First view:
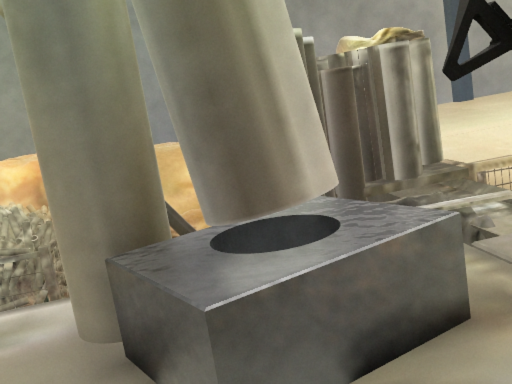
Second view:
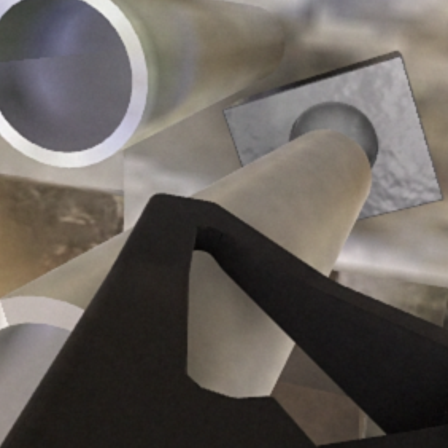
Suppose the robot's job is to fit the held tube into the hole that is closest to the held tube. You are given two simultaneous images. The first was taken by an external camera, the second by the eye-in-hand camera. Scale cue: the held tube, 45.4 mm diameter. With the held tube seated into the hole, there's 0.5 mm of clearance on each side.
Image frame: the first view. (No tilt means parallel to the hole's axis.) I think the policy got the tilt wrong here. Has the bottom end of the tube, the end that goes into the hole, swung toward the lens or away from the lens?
toward

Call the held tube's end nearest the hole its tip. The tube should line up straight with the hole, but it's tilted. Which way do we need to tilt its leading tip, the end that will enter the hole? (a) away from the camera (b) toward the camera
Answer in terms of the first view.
a

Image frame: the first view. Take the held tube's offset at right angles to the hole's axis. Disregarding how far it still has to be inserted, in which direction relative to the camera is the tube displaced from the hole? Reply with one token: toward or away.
toward

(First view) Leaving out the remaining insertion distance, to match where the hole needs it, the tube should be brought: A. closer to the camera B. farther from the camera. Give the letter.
B

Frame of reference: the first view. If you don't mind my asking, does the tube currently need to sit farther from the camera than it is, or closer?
farther

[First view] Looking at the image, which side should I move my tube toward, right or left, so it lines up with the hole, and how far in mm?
Left, 0.7 mm

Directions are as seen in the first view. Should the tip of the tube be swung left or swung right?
It should be swung left.

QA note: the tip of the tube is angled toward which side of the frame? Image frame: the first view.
Right
